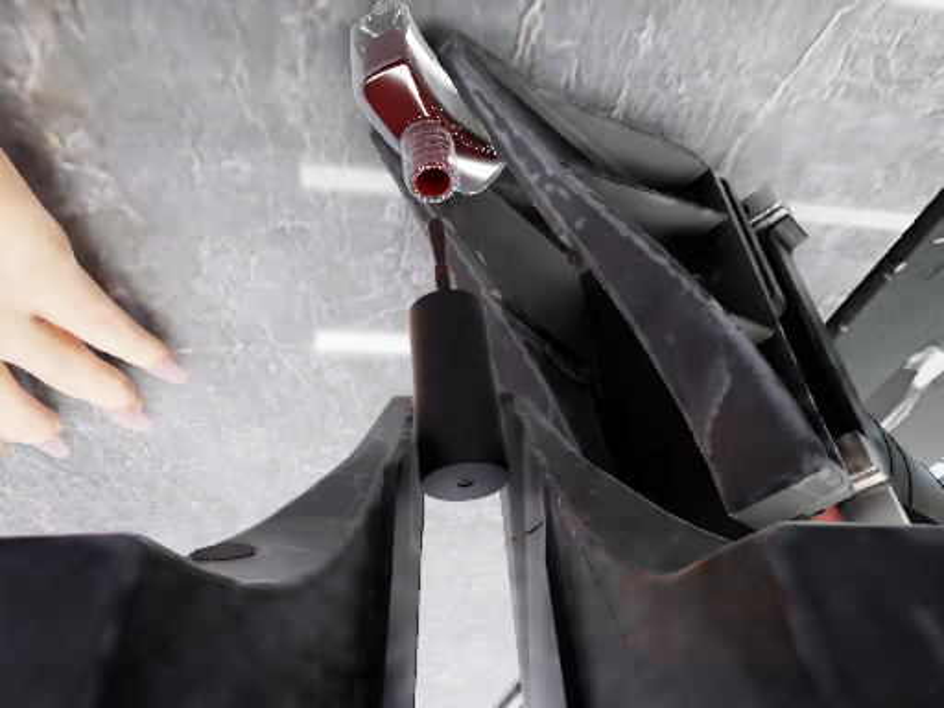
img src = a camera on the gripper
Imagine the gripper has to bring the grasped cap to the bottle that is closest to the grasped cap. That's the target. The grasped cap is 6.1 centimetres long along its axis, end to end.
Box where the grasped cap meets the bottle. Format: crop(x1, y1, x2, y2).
crop(320, 140, 520, 340)
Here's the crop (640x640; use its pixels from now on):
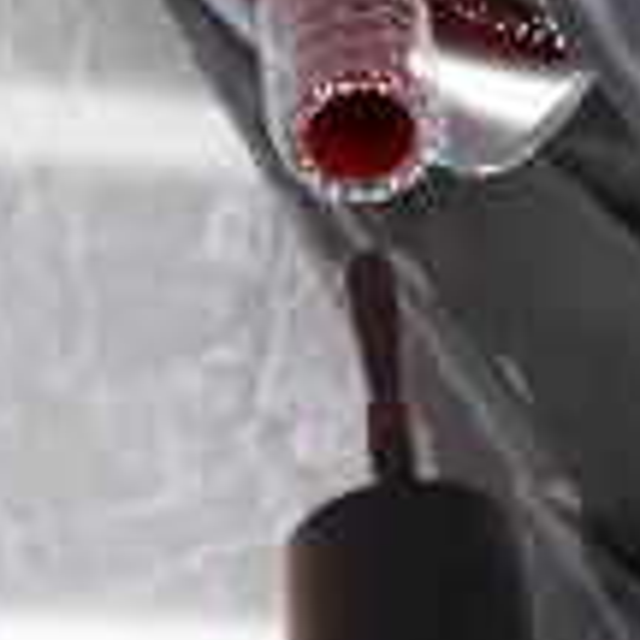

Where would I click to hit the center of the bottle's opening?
(360, 137)

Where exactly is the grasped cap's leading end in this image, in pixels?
(368, 261)

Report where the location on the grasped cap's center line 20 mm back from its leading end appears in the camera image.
(394, 495)

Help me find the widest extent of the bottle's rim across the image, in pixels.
111 px

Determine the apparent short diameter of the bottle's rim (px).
88 px

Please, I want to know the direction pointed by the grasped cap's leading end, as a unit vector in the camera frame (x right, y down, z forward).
[-0.11, -0.81, 0.57]

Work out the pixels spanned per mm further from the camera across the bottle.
12.1

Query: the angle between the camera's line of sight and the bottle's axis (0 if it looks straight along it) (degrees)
39°

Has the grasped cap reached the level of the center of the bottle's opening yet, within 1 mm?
no

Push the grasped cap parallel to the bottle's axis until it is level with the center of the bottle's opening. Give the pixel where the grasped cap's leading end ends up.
(361, 194)

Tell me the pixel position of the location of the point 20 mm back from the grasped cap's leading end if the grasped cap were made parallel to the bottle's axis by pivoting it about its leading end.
(392, 482)

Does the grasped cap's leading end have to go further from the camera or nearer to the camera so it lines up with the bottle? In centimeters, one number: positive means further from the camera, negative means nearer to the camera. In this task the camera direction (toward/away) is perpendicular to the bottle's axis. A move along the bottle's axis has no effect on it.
-0.48

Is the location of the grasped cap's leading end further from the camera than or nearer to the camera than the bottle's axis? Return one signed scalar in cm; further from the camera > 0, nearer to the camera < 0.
0.48

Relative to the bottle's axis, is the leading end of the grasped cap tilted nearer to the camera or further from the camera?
nearer
